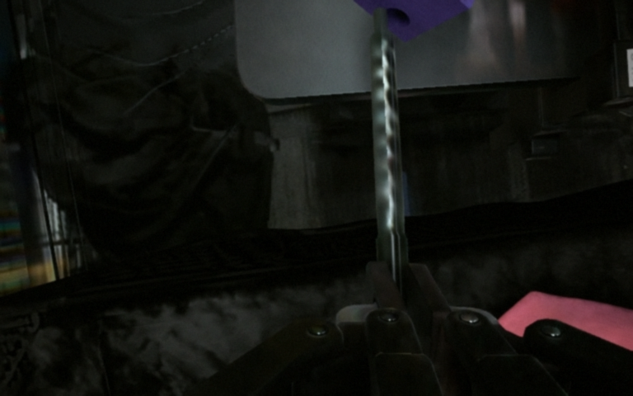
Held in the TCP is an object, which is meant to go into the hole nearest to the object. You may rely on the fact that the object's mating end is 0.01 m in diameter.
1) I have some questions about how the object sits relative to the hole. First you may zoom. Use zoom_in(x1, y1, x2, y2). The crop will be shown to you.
zoom_in(320, 0, 440, 120)
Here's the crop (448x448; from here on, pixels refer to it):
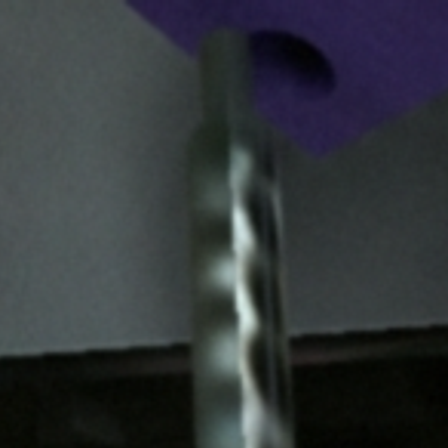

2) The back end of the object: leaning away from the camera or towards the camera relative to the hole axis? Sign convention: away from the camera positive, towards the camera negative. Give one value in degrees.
-8

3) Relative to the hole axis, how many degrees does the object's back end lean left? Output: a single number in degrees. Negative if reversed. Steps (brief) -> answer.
Leading end at (224, 45)
30 mm back along its center line: (236, 287)
If it were straight, that would be at (109, 269)
The difference has a component of 121.6 px right
At about 9.4 px/mm, that's 121.6 / 9.4 = 12.9 mm
Its back end leans asin(12.9 / 30) = 25° that way, so its leading end points left
Answer: -25

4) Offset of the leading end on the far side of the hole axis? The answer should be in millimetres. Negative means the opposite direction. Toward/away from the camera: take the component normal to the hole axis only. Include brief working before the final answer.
Leading end at (224, 45), hole at (287, 66)
Gap along the axis ≈ 3.0 mm
Pushed straight in, it lands at (236, 23)
Its miss has a component of 13.4 px towards the camera
Scale that way ≈ 5.43 px/mm
Offset = 13.4 / 5.43 = 2.5 mm
Answer: -2.5

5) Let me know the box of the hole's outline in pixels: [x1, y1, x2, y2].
[240, 29, 336, 102]

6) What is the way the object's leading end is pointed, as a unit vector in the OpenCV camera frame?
[0.00, -0.96, 0.29]

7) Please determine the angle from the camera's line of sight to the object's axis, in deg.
53

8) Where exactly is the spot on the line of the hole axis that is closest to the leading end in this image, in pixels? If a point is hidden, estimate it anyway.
(276, 88)

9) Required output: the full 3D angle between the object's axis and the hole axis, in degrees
27
